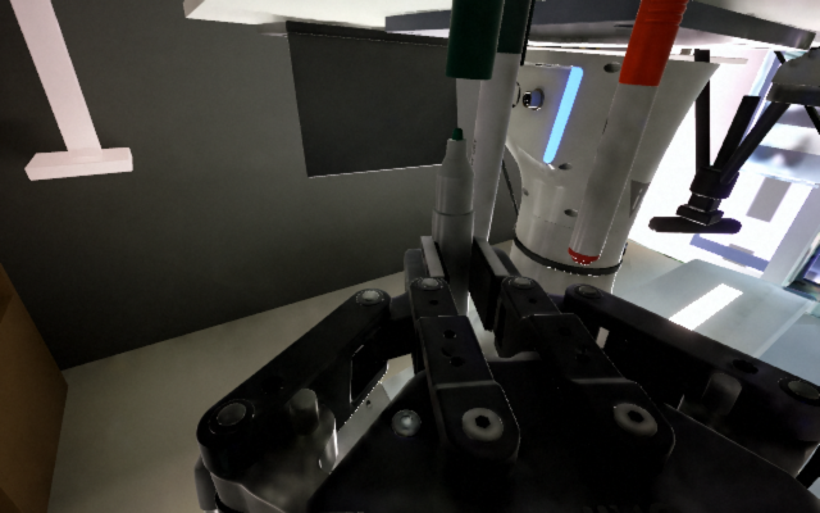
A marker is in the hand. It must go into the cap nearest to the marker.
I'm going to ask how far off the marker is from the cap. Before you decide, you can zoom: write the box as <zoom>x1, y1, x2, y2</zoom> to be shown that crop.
<zoom>400, 60, 560, 220</zoom>
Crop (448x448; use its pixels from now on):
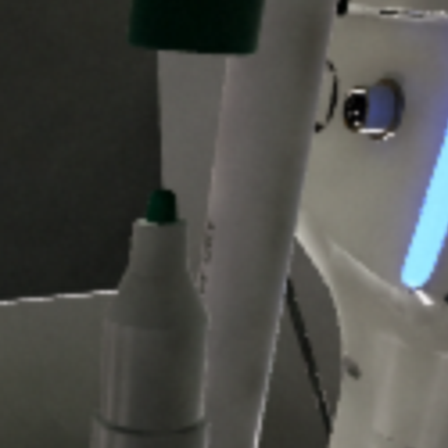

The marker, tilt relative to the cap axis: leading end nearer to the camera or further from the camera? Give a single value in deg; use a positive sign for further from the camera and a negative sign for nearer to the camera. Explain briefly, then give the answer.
Leading end at [163, 189]
30 mm back along its center line: [152, 413]
If it were straight, that would be at [139, 411]
The difference has a component of 0.9 px nearer to the camera
At about 2.57 px/mm, that's 0.9 / 2.57 = 0.4 mm
Its tail end leans asin(0.4 / 30) = 1° that way, so its leading end points further from the camera
Answer: +1

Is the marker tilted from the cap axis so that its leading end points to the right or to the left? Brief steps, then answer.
Leading end at [163, 189]
30 mm back along its center line: [152, 413]
If it were straight, that would be at [139, 411]
The difference has a component of 13.1 px to the right
At about 7.18 px/mm, that's 13.1 / 7.18 = 1.8 mm
Its tail end leans asin(1.8 / 30) = 3° that way, so its leading end points to the left
Answer: left
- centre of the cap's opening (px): [191, 48]
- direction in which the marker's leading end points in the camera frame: [-0.01, -0.89, -0.46]
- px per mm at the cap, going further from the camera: 0.4
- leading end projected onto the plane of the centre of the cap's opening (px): [178, 49]
